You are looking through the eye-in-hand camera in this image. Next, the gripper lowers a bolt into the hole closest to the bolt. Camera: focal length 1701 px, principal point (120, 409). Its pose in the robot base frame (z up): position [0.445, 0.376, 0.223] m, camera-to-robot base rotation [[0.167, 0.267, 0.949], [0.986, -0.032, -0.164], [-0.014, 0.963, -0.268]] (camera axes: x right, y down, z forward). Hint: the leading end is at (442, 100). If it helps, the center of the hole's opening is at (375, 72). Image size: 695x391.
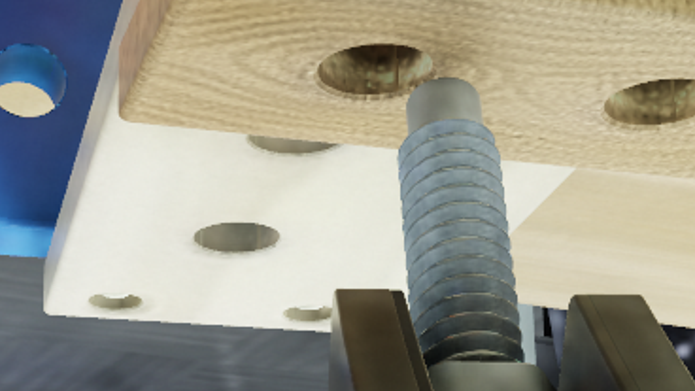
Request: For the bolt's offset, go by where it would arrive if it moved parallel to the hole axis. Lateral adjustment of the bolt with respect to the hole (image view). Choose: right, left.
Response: Left
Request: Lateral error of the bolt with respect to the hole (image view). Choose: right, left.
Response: Right
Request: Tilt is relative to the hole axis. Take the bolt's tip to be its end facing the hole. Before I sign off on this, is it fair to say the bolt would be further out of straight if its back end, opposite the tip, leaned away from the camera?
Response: No
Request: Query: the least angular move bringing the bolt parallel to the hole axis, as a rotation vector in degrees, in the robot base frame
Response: [2, 18, 0]
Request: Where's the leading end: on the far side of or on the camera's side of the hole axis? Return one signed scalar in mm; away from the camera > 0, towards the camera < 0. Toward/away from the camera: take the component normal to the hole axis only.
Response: -0.6
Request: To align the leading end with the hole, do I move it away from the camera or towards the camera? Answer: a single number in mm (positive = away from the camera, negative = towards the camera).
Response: 0.6
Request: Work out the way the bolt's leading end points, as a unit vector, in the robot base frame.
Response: [0.30, -0.03, -0.95]
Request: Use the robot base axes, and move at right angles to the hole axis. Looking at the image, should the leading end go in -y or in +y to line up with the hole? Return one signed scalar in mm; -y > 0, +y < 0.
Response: 7.5
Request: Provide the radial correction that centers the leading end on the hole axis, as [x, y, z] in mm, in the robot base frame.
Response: [0.7, -7.5, 0.0]
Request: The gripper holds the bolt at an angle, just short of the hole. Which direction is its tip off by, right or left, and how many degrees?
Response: Left, 2 degrees
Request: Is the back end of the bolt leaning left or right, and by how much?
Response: Right, 2°
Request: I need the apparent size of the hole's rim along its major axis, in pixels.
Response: 116
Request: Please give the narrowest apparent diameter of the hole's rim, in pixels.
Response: 52
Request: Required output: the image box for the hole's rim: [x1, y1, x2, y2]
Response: [317, 46, 432, 98]
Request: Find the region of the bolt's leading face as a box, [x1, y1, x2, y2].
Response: [405, 74, 480, 126]
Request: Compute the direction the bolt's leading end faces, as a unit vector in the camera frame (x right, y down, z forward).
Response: [0.03, -0.83, 0.55]
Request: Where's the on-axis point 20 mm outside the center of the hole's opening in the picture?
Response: (379, 234)
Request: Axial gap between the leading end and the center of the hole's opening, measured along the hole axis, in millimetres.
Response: 4.4 mm
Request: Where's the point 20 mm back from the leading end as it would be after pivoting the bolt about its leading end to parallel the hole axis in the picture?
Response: (449, 265)
